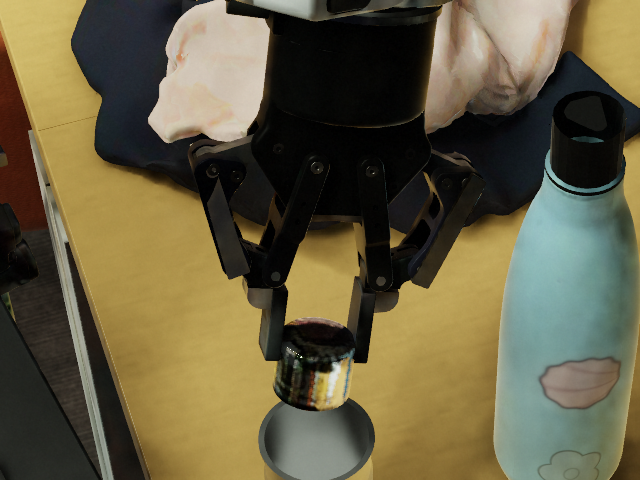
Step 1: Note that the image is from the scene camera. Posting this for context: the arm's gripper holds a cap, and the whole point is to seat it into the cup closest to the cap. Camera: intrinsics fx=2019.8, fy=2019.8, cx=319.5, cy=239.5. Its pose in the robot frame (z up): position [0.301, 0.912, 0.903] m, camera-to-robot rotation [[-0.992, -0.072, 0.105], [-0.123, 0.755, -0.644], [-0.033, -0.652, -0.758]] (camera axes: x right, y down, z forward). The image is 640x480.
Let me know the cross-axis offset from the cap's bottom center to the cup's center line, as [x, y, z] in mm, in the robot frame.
[-2.4, 6.0, 0.0]
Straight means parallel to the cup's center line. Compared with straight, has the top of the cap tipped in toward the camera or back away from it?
It has tipped 17.6 degrees back away from the camera.
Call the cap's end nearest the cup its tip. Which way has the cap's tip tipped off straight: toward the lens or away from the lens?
Toward the lens, by 17.6°.
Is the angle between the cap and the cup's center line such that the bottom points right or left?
left
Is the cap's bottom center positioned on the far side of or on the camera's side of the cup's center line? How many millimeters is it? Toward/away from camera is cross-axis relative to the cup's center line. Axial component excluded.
6.3 mm to the far side
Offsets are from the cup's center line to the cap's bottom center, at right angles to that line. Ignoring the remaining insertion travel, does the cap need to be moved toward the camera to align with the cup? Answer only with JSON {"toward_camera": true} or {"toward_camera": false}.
{"toward_camera": true}
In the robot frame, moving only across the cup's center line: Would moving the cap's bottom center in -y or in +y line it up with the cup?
+y
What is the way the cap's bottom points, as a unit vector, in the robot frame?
[0.10, 0.32, -0.94]
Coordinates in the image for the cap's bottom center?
(310, 388)
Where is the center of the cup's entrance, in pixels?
(316, 438)
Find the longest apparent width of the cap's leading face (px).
77
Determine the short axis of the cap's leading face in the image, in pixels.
45
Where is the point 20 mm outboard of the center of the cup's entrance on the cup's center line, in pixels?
(315, 414)
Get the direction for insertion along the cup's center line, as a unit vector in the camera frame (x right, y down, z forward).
[0.03, 0.65, 0.76]
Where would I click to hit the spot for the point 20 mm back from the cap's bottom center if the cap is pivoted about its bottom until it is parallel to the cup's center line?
(309, 363)
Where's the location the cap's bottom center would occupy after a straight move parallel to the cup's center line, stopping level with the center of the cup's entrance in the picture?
(313, 428)
